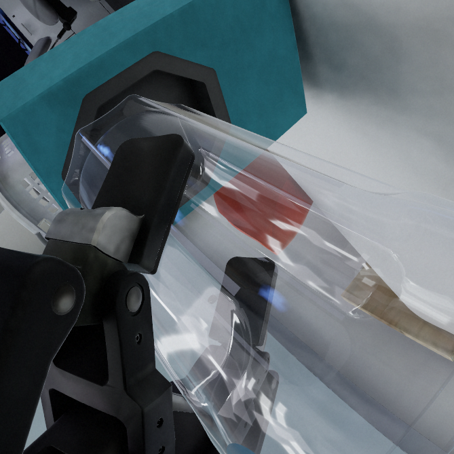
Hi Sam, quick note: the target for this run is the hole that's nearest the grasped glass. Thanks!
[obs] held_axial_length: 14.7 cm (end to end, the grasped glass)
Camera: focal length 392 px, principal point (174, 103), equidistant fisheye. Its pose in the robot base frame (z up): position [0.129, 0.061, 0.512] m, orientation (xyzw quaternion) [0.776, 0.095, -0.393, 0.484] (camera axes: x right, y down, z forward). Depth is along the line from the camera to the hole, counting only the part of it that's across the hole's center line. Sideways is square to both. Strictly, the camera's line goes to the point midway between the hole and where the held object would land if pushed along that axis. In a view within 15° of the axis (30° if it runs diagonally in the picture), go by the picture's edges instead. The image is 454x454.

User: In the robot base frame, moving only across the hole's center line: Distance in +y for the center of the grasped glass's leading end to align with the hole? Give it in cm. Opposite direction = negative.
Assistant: -0.28

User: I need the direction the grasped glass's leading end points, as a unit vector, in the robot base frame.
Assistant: [-0.93, -0.36, 0.02]

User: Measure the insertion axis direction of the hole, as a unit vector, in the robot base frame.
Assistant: [-0.94, -0.33, 0.00]

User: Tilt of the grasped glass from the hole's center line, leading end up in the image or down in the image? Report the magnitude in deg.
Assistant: 1° down

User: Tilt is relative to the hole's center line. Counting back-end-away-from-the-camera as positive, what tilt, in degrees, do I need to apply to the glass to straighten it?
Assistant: 2 degrees

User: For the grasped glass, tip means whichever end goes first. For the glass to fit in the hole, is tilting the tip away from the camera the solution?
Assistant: No

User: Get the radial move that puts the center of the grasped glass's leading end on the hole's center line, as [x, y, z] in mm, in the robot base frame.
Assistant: [1.0, -2.8, -13.4]

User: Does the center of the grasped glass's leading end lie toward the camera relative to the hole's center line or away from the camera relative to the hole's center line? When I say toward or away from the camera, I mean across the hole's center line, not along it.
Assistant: Toward

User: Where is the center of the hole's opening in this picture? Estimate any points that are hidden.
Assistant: (156, 148)

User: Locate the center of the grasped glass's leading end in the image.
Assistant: (134, 168)

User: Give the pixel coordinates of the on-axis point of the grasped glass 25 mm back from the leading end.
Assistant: (165, 194)

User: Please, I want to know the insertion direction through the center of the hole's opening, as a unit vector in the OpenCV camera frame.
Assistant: [-0.56, -0.33, 0.76]

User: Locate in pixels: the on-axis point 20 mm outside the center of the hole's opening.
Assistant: (180, 167)

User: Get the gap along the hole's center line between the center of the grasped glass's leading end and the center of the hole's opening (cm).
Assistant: 0.31

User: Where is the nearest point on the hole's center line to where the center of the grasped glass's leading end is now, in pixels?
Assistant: (159, 151)

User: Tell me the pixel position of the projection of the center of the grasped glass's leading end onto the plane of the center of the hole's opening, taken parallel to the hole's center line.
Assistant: (131, 165)
